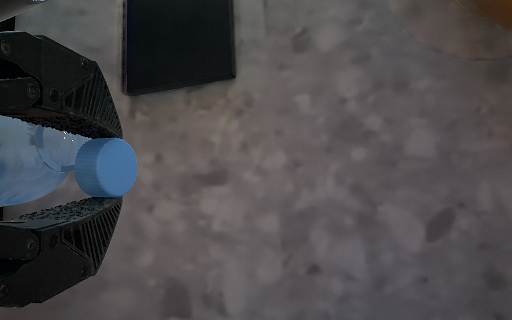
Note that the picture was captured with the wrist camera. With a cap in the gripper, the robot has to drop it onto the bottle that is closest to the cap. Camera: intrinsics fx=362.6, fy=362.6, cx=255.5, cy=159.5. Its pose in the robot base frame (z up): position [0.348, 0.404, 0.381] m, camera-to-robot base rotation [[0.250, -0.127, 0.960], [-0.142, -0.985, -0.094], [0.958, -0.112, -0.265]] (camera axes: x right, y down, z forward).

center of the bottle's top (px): [79, 139]
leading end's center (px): [97, 167]
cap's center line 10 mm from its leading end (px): [113, 167]
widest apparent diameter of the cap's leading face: 58 px
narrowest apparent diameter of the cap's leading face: 44 px
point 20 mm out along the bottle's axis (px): [112, 134]
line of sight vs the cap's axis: 46°
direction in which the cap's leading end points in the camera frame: [-0.94, 0.02, 0.34]
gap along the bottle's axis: 5 mm
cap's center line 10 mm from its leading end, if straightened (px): [114, 165]
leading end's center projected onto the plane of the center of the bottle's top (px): [89, 168]
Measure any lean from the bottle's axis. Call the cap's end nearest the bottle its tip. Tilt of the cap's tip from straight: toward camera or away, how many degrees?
Away, 5°
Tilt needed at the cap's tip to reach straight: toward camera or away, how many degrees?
Toward, 5°
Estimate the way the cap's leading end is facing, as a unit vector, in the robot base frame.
[0.09, 0.08, -0.99]
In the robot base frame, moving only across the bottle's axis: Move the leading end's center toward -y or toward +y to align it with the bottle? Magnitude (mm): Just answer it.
16 mm +y
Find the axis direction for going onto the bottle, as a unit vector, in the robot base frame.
[0.00, 0.00, -1.00]
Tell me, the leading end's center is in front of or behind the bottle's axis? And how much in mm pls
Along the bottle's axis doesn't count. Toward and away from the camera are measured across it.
3 mm behind
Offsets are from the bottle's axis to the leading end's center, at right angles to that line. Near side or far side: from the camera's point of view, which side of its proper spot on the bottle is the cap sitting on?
Far side
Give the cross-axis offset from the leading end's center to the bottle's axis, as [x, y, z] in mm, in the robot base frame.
[-3.2, 15.9, 0.0]
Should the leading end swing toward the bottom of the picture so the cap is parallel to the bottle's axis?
yes
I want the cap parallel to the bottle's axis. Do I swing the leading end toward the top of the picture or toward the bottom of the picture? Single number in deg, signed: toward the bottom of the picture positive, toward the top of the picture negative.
5
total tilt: 7°
